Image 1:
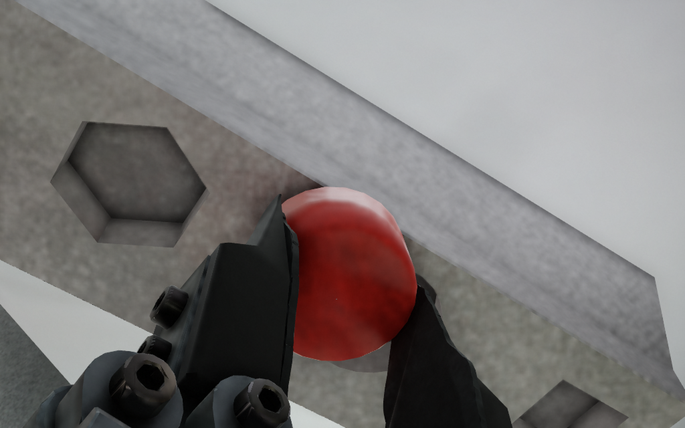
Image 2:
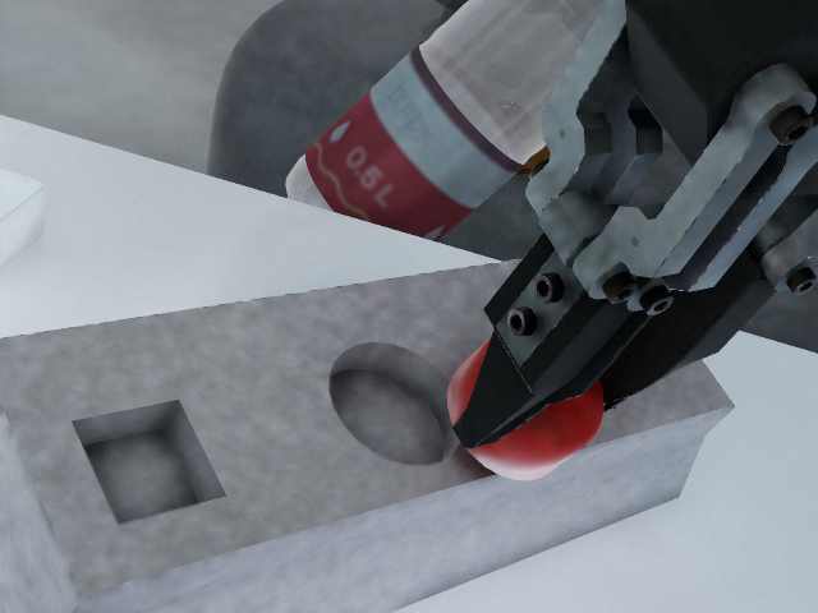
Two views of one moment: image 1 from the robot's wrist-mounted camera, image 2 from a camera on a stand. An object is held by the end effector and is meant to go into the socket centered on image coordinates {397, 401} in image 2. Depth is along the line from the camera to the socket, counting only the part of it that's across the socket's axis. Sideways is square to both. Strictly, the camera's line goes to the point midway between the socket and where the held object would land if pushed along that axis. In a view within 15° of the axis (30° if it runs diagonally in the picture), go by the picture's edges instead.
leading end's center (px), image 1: [330, 255]
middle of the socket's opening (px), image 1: [371, 319]
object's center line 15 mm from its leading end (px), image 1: [335, 292]
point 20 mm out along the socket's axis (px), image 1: [374, 381]
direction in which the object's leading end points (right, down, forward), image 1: [-0.08, -0.41, 0.91]
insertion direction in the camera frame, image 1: [0.00, -0.51, 0.86]
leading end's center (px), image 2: [507, 417]
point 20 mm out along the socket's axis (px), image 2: [438, 348]
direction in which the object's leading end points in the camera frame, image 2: [-0.48, 0.51, 0.71]
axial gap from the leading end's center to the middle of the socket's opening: 6.3 mm
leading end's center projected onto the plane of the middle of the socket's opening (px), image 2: [493, 432]
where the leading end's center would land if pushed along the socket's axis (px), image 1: [331, 239]

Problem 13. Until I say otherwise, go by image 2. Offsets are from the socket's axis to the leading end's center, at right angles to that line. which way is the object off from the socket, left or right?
right

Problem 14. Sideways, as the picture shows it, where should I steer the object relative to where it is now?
Further left

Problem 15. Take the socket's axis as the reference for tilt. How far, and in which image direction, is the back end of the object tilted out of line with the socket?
7° to the right

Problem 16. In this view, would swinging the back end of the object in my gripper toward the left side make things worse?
No

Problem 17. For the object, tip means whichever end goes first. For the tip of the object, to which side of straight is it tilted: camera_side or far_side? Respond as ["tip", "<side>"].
["tip", "far_side"]

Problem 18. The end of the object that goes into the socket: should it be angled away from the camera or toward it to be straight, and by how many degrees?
Toward the camera, 4°

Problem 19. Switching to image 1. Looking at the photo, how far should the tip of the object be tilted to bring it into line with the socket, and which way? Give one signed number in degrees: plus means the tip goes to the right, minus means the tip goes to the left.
5°
